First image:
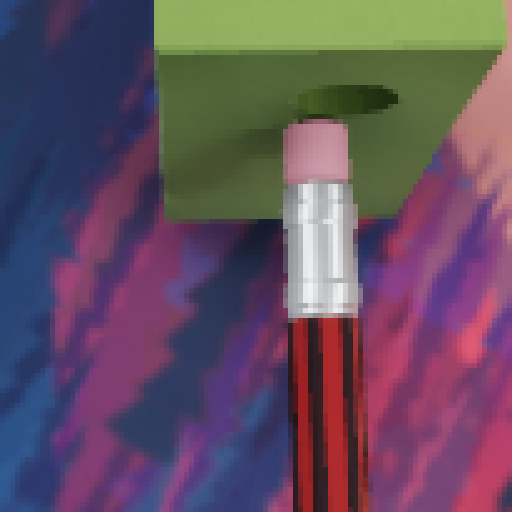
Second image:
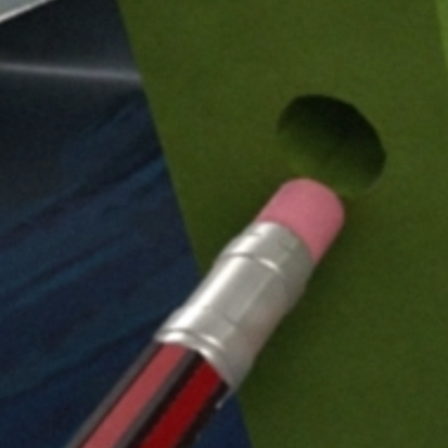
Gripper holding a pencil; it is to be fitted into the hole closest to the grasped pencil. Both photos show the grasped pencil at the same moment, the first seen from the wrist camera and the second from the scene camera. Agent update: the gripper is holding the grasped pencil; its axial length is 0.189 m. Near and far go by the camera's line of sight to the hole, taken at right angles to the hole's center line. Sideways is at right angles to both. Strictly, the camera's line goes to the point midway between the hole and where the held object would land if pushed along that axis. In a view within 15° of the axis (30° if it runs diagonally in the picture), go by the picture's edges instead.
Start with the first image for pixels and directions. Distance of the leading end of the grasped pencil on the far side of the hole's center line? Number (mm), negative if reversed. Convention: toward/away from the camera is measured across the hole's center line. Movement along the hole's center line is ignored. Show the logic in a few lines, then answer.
The first image: leading end at (315, 126), hole at (345, 101)
The second image: leading end at (314, 204), hole at (330, 146)
Let g be the gap along the axis, d the offset away from the first image's camera, and s the offset to the right in the first image
s ≈ -3.5 mm
In the first image it looks 2.6 mm out along the axis: 0.95 g + 0.3 d = 2.6
In the second image it looks 2.6 mm across the axis (right is positive): 0.78 d + 0.62 s = 2.6
Solving: g = 0.8 mm, d = 6.1 mm
=> 6.1
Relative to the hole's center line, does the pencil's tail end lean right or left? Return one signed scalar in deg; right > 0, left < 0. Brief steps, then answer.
Leading end at (315, 126)
30 mm back along its center line: (327, 392)
If it were straight, that would be at (327, 391)
The difference has a component of 1.0 px left
At about 9.19 px/mm, that's 1.0 / 9.19 = 0.1 mm
Its tail end leans asin(0.1 / 30) = 0° that way
=> 0
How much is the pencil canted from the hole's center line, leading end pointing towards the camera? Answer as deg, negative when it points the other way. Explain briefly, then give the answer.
If it were straight, the pencil would be seen about 74° from end-on
It's seen about 77° from end-on
Its tail end leans 77 - 74 = 3° away from the camera, so its leading end points towards the camera
=> 3
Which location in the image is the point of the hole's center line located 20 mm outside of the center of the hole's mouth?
(354, 281)
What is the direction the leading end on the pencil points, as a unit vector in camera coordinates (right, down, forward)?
[-0.04, -0.98, 0.20]
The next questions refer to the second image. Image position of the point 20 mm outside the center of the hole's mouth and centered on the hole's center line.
(211, 283)
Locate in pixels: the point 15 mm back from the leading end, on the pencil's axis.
(232, 313)
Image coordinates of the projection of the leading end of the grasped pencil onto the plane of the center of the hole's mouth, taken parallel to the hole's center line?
(318, 198)
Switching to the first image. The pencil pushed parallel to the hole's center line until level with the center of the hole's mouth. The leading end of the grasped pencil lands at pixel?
(315, 118)
